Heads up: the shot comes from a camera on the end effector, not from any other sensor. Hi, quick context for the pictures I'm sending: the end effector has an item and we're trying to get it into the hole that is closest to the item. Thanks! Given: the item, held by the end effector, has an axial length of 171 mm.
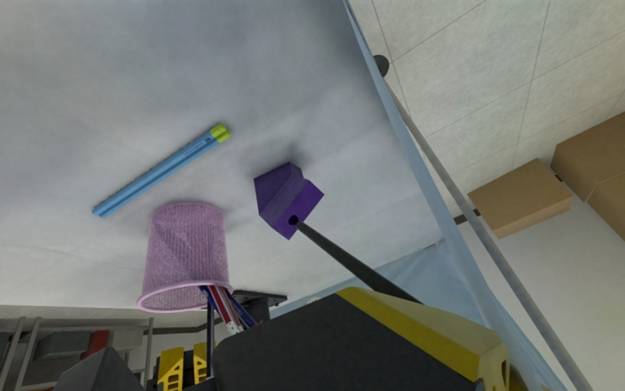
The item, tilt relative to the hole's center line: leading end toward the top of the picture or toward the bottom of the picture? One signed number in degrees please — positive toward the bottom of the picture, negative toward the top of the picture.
6

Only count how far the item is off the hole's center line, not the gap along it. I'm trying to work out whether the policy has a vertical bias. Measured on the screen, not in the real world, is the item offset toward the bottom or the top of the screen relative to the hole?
Top

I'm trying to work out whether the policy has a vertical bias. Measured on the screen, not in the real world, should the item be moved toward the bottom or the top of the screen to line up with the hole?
Bottom

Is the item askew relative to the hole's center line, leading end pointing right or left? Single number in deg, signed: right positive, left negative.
6
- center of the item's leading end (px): (300, 225)
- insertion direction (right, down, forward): [-0.45, -0.21, 0.87]
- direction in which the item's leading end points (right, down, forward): [-0.36, -0.12, 0.93]
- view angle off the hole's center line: 29°
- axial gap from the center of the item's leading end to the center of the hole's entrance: 22 mm
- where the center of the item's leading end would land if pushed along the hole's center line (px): (289, 217)
